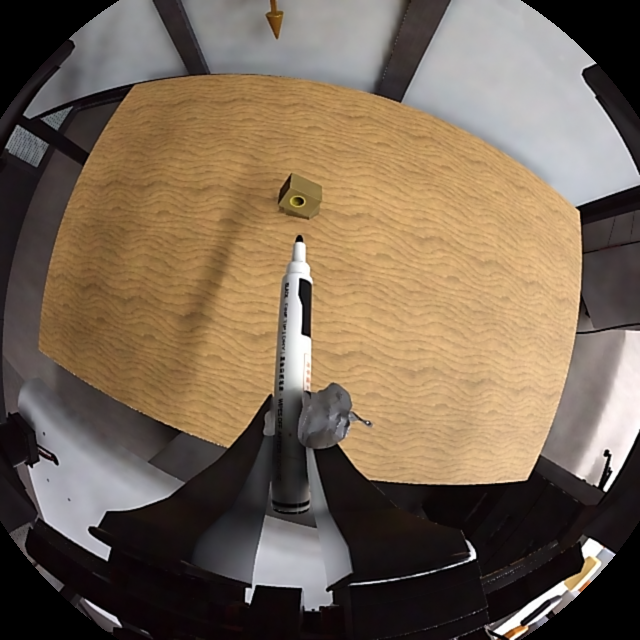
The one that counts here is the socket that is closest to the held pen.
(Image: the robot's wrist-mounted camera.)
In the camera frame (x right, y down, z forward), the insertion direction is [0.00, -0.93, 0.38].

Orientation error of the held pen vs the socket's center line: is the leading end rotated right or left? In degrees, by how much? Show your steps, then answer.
Leading end at [299, 235]
50 mm back along its center line: [294, 323]
If it were straight, that would be at [295, 323]
The difference has a component of 0.6 px left
At about 2.26 px/mm, that's 0.6 / 2.26 = 0.3 mm
Its rear end leans asin(0.3 / 50) = 0° that way
So: 0 degrees
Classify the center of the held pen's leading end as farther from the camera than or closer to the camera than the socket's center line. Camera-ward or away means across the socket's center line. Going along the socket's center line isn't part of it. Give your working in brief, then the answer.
Leading end at [299, 235], socket at [297, 201]
Gap along the axis ≈ 23.1 mm
Pushed straight in, it lands at [301, 206]
Its miss has a component of 4.5 px farther from the camera
Scale that way ≈ 1.23 px/mm
Offset = 4.5 / 1.23 = 3.7 mm
So: farther
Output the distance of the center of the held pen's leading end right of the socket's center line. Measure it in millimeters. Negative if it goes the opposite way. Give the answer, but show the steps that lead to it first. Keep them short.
Leading end at [299, 235], socket at [297, 201]
Gap along the axis ≈ 23.1 mm
Pushed straight in, it lands at [301, 206]
Its miss has a component of 4.4 px right
Scale that way ≈ 1.73 px/mm
Offset = 4.4 / 1.73 = 2.5 mm
So: 2.5
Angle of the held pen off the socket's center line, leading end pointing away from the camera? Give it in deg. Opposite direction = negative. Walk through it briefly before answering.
If it were straight, the held pen would be seen about 49° from end-on
It's seen about 50° from end-on
Its rear end leans 50 - 49 = 1° farther from the camera, so its leading end points closer to the camera
So: -1
